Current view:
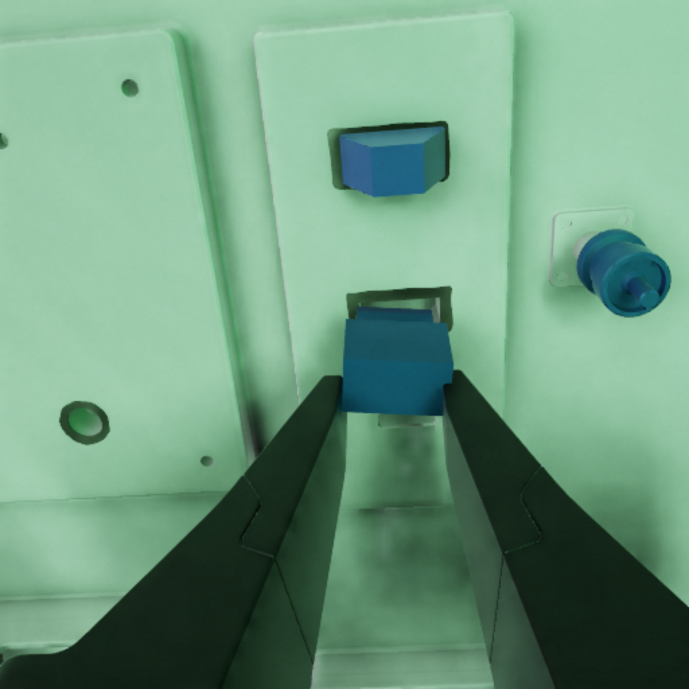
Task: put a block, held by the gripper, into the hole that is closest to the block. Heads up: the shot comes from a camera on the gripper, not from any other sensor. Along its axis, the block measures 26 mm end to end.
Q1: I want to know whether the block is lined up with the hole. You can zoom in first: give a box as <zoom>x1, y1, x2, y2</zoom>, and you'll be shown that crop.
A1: <zoom>310, 250, 460, 400</zoom>
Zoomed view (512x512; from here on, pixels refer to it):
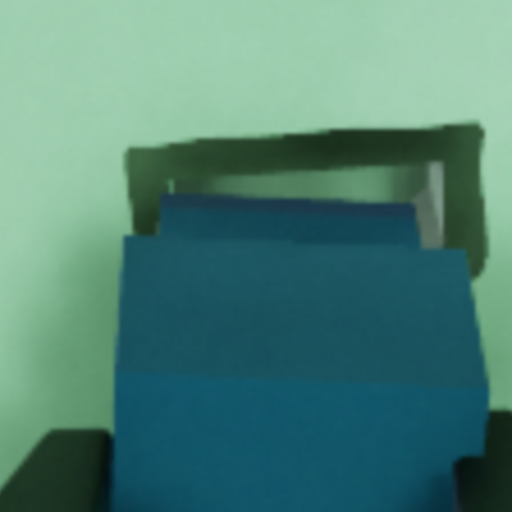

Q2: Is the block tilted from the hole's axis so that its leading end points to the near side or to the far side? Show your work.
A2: If it were straight, the block would be seen about 24° from end-on
It's seen about 28° from end-on
Its tail end leans 28 - 24 = 4° to the far side, so its leading end points to the near side
So: Near side

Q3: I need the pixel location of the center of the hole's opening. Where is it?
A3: (308, 239)

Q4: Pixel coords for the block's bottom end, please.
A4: (284, 251)

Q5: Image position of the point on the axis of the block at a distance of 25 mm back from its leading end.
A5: (294, 458)

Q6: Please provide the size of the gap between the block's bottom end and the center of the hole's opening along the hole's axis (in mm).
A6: 2.4 mm

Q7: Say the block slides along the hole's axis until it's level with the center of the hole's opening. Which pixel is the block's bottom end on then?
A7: (282, 236)

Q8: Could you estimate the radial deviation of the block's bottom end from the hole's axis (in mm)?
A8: 1.8 mm
